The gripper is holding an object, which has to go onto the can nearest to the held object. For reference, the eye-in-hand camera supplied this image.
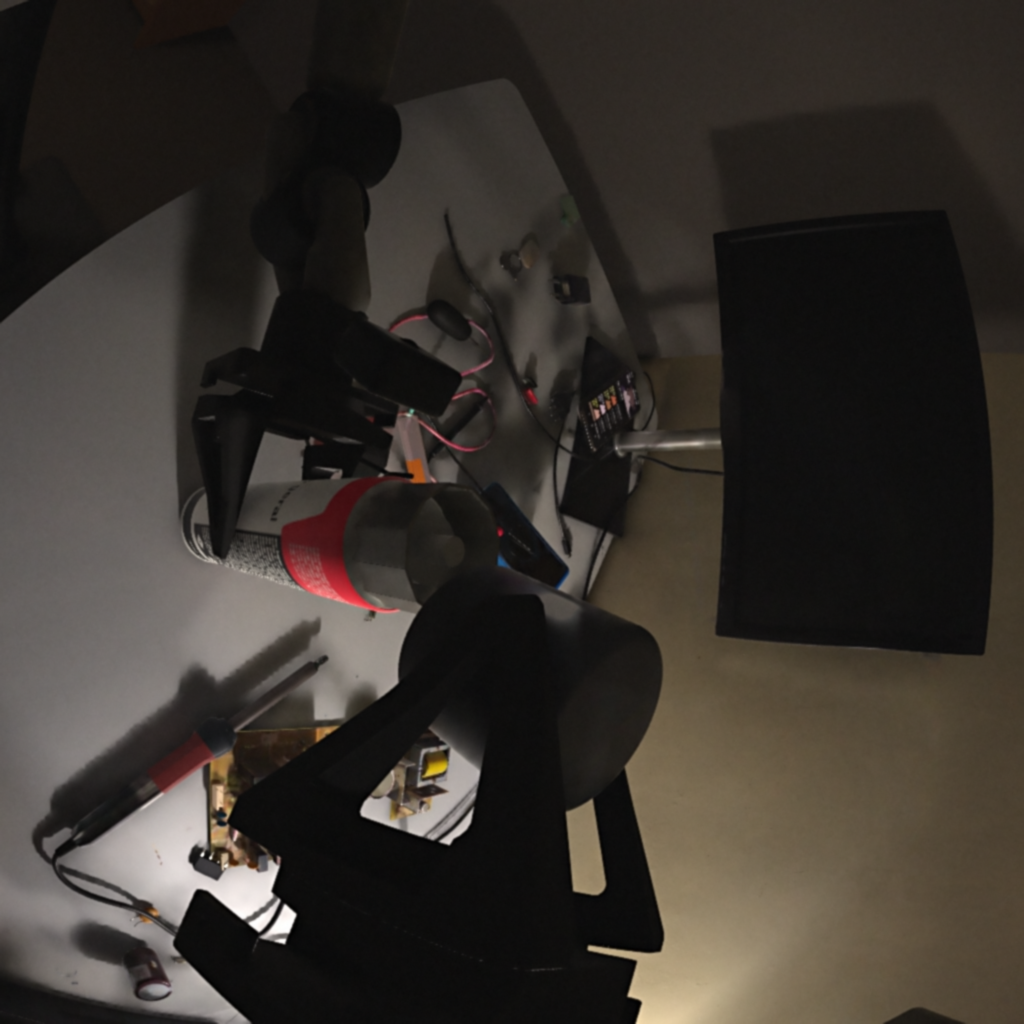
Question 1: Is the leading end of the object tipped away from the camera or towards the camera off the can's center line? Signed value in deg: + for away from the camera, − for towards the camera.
+7
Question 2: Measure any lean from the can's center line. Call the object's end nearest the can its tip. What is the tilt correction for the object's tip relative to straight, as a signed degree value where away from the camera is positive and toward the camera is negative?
-7°
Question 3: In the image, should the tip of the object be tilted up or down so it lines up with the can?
down
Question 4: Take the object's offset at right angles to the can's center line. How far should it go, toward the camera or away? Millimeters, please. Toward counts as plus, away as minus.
-8.2 mm
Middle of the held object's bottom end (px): [475, 650]
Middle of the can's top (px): [456, 551]
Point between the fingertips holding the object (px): [557, 655]
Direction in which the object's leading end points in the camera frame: [-0.67, -0.21, 0.72]
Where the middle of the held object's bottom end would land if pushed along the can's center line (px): [424, 637]
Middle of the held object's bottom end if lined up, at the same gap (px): [508, 556]
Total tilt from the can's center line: 15°
